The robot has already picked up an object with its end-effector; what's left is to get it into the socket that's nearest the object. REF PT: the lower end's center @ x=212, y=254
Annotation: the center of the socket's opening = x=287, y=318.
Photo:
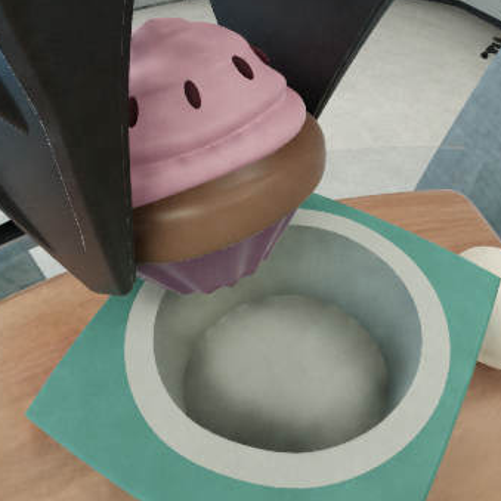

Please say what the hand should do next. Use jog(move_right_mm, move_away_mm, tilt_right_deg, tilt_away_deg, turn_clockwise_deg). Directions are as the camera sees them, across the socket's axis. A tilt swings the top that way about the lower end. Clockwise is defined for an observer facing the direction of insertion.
jog(15.0, -18.2, 6, -7, 0)
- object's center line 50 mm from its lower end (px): x=154, y=35
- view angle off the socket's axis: 34 degrees
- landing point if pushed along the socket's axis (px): x=213, y=262
